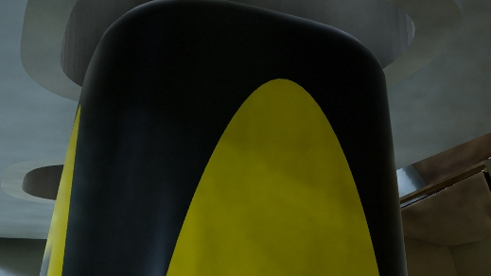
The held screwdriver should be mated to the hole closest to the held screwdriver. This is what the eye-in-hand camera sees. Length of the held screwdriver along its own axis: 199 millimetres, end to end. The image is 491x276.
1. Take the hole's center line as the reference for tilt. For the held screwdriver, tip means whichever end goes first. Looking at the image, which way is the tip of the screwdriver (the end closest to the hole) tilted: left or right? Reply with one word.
right

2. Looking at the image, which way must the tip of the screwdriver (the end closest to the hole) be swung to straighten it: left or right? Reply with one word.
left

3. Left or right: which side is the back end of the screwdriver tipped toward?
Left

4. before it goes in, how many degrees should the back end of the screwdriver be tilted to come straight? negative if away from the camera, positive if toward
-2°

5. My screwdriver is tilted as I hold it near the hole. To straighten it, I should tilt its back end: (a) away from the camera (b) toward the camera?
a

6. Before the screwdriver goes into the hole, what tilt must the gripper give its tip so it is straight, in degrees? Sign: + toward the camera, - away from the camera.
+2°

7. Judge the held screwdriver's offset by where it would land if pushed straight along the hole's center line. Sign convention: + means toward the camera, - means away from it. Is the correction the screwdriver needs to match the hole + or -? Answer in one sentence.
The correction is -.

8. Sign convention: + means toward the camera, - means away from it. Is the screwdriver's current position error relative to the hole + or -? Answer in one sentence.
The error is +.

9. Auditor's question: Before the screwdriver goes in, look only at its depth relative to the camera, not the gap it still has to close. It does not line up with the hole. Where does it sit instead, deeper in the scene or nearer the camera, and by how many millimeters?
Nearer the camera, 2 mm
